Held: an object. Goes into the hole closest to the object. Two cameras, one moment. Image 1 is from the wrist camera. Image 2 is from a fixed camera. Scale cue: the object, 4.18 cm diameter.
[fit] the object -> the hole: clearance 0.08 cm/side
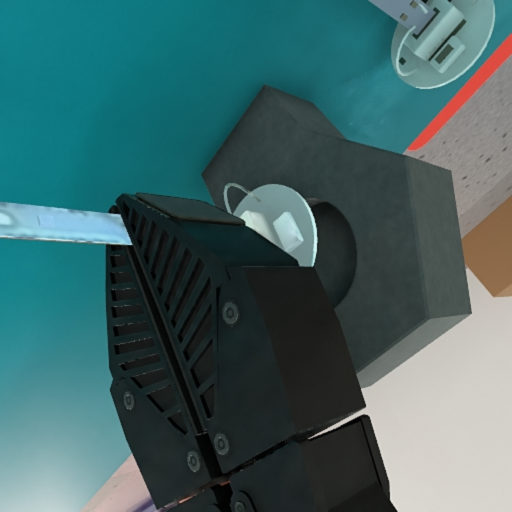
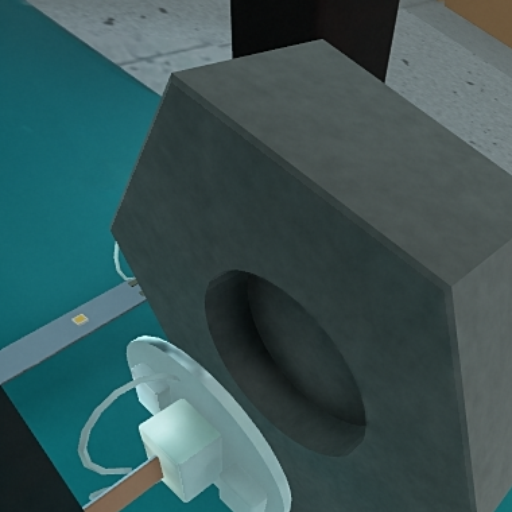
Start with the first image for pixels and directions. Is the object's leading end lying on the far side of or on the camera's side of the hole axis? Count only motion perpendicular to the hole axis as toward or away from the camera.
Far side
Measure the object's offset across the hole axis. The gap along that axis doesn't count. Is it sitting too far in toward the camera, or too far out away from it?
Too far out away from it
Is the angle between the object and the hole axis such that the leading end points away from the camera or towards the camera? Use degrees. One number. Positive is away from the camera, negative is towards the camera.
0
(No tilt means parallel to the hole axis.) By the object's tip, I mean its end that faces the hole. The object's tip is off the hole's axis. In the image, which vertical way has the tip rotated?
Down
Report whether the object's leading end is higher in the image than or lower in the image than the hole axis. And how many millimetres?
Higher, 4 mm
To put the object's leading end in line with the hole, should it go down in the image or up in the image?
Down
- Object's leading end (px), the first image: (269, 245)
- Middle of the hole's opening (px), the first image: (306, 257)
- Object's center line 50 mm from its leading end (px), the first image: (145, 228)
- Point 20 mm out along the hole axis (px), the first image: (268, 256)
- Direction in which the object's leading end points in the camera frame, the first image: [0.70, 0.08, 0.71]
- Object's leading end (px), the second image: (214, 432)
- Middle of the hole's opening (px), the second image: (282, 372)
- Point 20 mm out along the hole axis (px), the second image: (201, 431)
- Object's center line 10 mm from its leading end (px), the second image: (168, 464)
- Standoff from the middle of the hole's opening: 17 mm
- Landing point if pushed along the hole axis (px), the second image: (279, 384)
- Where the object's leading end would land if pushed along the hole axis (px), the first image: (301, 247)
